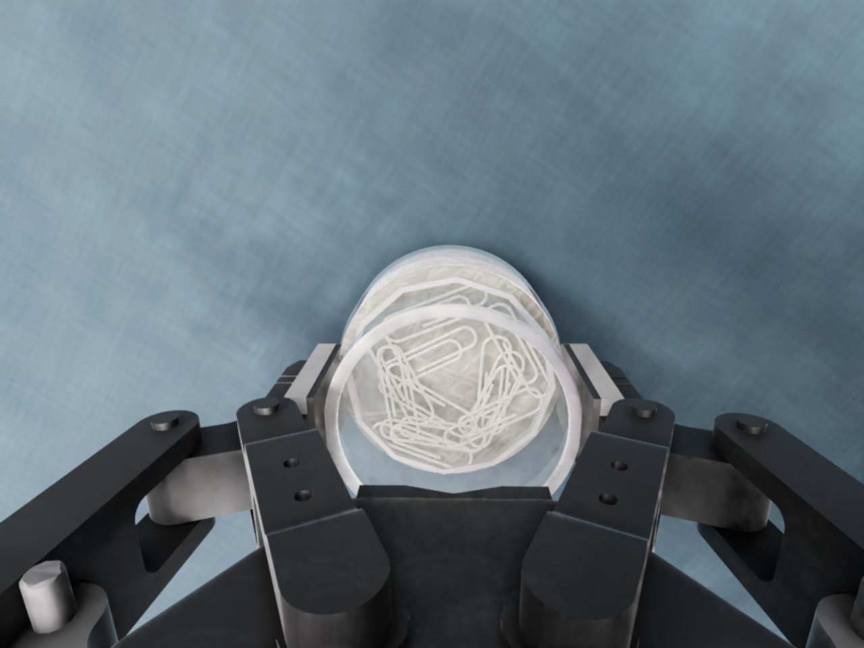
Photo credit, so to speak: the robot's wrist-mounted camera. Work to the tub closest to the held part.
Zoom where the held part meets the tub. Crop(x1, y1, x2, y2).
crop(200, 210, 630, 640)
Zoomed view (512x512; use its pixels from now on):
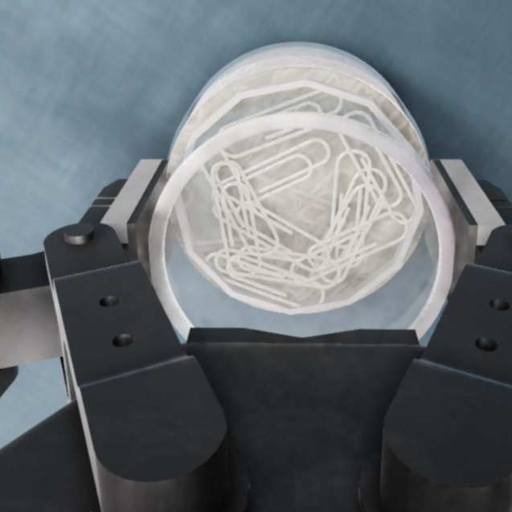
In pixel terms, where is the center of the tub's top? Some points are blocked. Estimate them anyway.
(297, 203)
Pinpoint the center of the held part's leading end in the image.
(300, 233)
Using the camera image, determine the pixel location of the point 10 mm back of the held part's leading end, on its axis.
(300, 256)
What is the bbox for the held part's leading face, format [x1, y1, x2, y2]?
[160, 97, 442, 353]
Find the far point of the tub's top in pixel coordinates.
(300, 314)
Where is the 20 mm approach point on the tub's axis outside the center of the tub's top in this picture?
(298, 244)
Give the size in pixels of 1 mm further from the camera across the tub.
4.3
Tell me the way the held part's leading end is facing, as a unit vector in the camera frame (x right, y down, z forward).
[0.03, -0.31, 0.95]
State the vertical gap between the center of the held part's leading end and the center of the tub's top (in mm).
2.0 mm
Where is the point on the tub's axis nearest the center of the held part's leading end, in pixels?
(297, 207)
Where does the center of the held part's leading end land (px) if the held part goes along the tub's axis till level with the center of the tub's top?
(300, 229)
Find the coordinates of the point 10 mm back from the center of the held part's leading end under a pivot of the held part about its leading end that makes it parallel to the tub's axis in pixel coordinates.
(300, 254)
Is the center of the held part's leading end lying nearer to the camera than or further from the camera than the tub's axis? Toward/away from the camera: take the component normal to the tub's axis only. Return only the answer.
further
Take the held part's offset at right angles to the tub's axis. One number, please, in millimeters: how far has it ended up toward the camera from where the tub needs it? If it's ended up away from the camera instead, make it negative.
-6.2 mm
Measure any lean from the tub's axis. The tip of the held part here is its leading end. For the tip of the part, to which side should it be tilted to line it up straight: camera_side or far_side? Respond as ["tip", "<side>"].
["tip", "far_side"]
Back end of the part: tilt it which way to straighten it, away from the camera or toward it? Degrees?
Toward the camera, 2°
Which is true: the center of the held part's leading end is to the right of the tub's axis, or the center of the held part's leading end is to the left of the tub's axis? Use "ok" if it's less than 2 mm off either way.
ok
